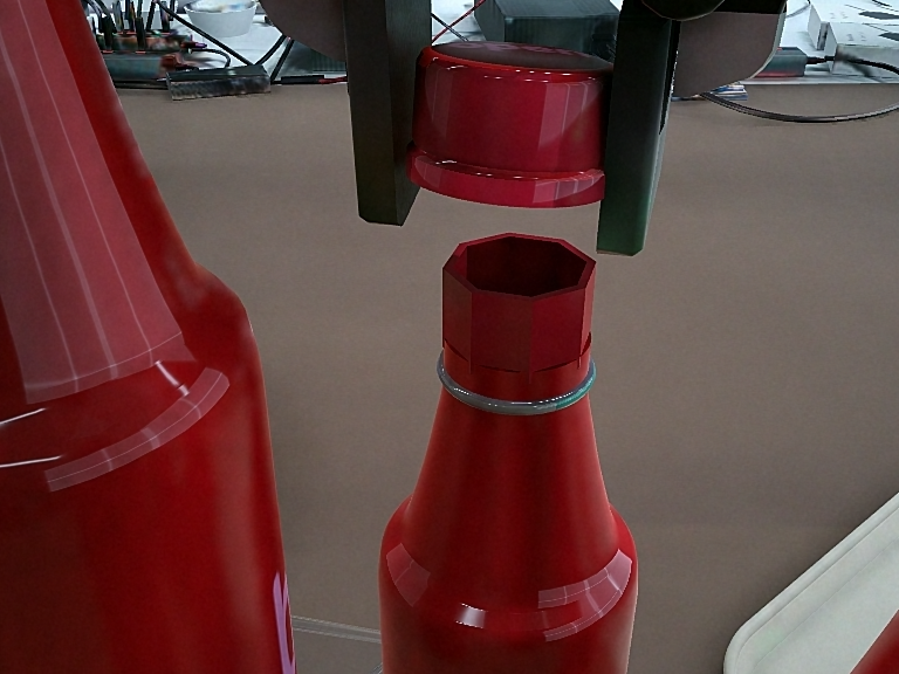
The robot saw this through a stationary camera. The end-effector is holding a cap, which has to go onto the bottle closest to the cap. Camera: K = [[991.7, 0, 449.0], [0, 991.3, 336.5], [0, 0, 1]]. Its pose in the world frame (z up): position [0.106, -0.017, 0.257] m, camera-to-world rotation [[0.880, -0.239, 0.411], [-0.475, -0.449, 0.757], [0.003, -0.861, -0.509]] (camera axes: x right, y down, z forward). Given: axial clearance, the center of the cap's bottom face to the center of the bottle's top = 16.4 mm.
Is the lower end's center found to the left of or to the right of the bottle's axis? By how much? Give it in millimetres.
2.4 mm left
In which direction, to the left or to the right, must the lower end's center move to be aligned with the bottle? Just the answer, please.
Right
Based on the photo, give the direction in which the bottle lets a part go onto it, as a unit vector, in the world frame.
[0.00, 0.00, -1.00]
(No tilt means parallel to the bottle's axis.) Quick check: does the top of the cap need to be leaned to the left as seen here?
Yes.
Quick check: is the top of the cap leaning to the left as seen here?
No.
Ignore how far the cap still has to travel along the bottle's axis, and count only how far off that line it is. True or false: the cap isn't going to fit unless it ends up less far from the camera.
False
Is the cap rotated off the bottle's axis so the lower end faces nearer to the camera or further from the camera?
Nearer
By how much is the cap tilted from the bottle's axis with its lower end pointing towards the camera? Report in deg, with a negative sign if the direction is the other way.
7.9
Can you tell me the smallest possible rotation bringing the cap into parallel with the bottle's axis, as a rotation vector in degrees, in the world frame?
[5, -7, 0]
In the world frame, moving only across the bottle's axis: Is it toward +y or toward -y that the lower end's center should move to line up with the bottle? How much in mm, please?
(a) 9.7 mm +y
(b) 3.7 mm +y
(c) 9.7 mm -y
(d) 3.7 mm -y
b
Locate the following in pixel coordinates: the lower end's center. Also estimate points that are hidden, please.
(507, 179)
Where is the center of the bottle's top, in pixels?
(519, 264)
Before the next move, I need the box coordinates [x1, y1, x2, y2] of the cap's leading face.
[405, 155, 609, 208]
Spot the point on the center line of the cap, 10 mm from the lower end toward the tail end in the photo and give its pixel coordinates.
(514, 108)
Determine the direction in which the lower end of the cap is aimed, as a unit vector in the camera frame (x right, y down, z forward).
[-0.08, 0.92, 0.39]
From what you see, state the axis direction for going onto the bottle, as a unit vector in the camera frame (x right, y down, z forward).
[0.00, 0.86, 0.51]
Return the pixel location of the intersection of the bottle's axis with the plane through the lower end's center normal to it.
(524, 165)
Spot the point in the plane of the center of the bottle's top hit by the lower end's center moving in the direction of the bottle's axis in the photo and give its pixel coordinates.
(503, 281)
